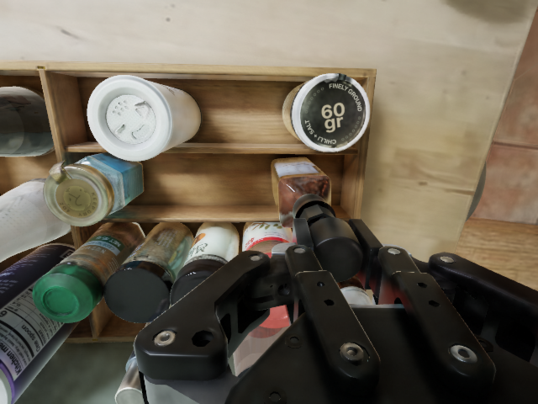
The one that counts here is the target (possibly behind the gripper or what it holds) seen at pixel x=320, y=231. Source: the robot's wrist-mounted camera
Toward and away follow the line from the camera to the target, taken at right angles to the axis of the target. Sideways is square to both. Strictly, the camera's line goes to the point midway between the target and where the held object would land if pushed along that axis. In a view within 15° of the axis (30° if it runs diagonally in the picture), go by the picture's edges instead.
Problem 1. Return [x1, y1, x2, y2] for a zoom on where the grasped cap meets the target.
[270, 170, 370, 270]
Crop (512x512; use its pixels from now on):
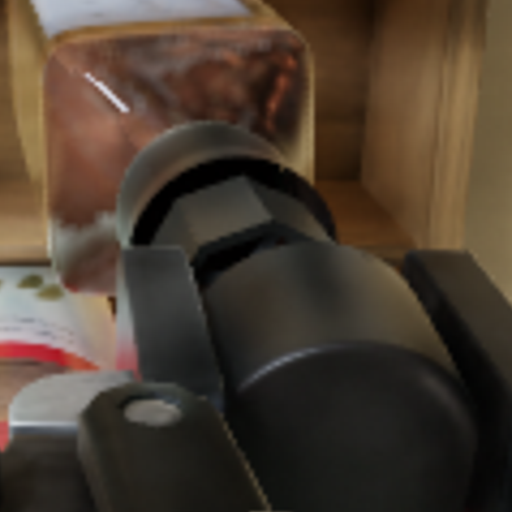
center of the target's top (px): [261, 312]
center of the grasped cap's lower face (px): [302, 350]
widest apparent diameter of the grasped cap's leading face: 249 px
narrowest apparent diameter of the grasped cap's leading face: 207 px
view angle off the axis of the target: 26 degrees
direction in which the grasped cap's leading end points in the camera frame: [0.00, -0.43, 0.90]
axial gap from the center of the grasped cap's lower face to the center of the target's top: 8.7 mm
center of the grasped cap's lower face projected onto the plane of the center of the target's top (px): [283, 317]
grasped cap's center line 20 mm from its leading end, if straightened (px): [356, 440]
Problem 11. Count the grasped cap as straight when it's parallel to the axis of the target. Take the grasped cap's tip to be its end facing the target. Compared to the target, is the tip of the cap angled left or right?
Right.
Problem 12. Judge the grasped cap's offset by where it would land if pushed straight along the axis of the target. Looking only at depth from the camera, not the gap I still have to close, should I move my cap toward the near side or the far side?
Toward the near side.
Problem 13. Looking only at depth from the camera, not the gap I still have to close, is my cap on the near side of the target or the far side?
It's on the far side.
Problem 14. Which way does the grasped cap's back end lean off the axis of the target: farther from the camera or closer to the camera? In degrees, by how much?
farther, 5 degrees
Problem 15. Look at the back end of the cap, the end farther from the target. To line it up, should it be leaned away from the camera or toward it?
Toward it
